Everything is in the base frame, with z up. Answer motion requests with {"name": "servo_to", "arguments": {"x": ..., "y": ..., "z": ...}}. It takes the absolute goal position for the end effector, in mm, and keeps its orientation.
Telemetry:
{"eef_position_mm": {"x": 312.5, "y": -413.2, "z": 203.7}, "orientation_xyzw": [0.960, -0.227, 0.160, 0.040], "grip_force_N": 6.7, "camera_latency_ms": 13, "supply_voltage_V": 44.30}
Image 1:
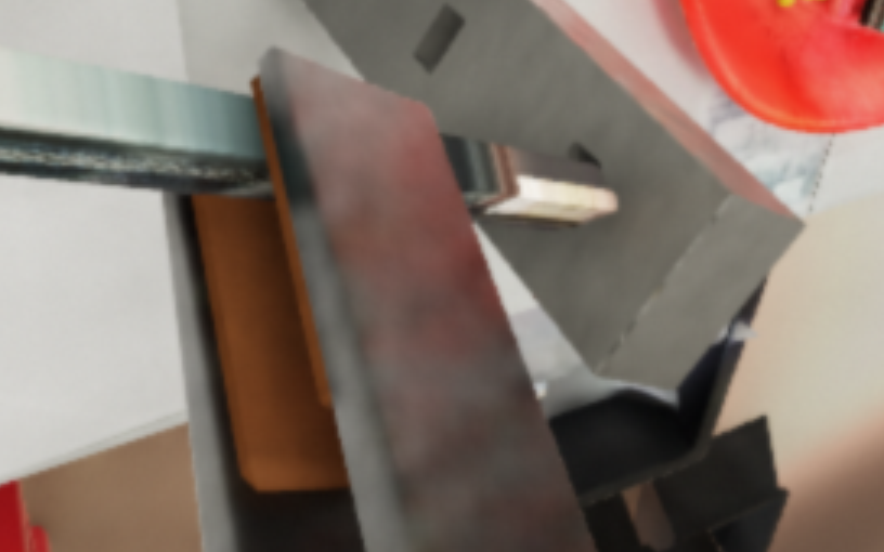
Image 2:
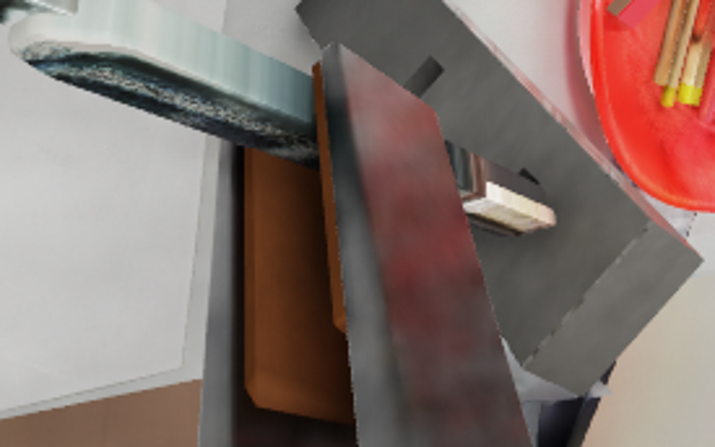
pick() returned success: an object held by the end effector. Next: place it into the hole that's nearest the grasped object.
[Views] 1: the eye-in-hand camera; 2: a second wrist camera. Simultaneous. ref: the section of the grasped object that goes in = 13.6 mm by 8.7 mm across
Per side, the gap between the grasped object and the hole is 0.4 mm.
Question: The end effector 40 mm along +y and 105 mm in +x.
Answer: {"name": "servo_to", "arguments": {"x": 417.5, "y": -373.2, "z": 203.7}}
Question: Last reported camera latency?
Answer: 13 ms
